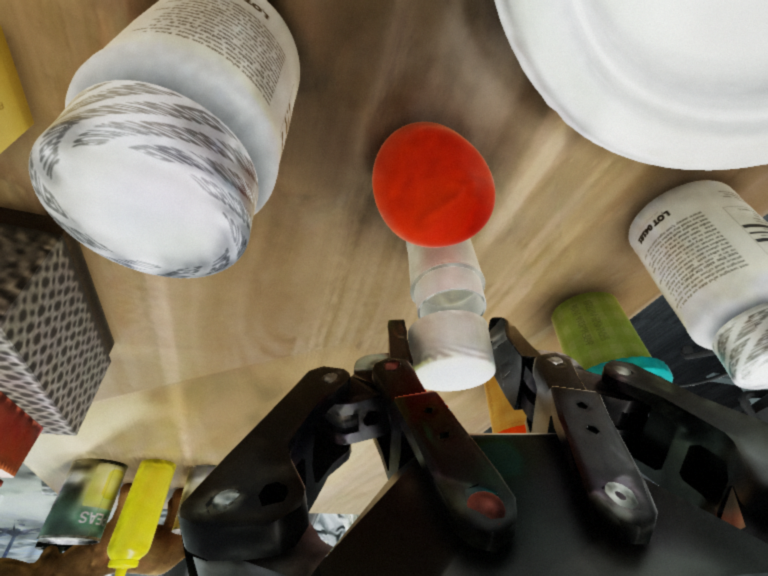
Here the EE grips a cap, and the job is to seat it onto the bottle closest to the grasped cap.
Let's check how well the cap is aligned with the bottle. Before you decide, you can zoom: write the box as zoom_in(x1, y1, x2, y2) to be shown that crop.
zoom_in(350, 260, 480, 390)
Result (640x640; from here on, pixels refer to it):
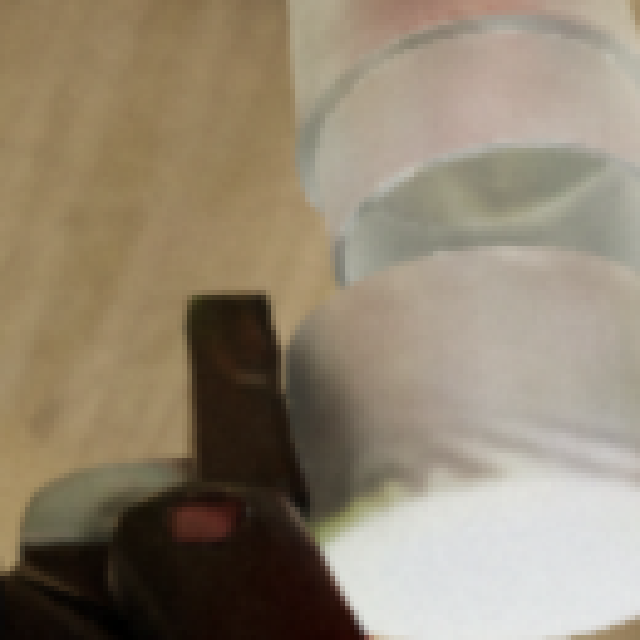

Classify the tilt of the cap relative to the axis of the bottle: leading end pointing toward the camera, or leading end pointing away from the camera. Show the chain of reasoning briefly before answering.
Leading end at (479,351)
20 mm back along its center line: (511,576)
If it were straight, that would be at (515,566)
The difference has a component of 10.3 px away from the camera
At about 6.13 px/mm, that's 10.3 / 6.13 = 1.7 mm
Its tail end leans asin(1.7 / 20) = 5° that way, so its leading end points toward the camera
Answer: Toward

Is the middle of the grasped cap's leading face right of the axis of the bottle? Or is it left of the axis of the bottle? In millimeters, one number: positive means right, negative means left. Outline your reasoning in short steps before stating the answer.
Leading end at (479,351), bottle at (501,252)
Gap along the axis ≈ 9.7 mm
Pushed straight on, it lands at (463,259)
Its miss has a component of 38.3 px left
Scale that way ≈ 11.64 px/mm
Offset = 38.3 / 11.64 = 3.3 mm
Answer: -3.3

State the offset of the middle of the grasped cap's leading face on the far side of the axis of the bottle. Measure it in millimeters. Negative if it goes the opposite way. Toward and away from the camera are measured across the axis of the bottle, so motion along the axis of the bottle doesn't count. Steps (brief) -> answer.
Leading end at (479,351), bottle at (501,252)
Gap along the axis ≈ 9.7 mm
Pushed straight on, it lands at (463,259)
Its miss has a component of 1.1 px away from the camera
Scale that way ≈ 6.86 px/mm
Offset = 1.1 / 6.86 = 0.2 mm
Answer: 0.2

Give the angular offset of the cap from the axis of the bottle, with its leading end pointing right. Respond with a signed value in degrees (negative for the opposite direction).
1
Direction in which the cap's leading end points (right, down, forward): [-0.03, -0.81, 0.59]
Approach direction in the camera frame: [-0.03, -0.76, 0.65]
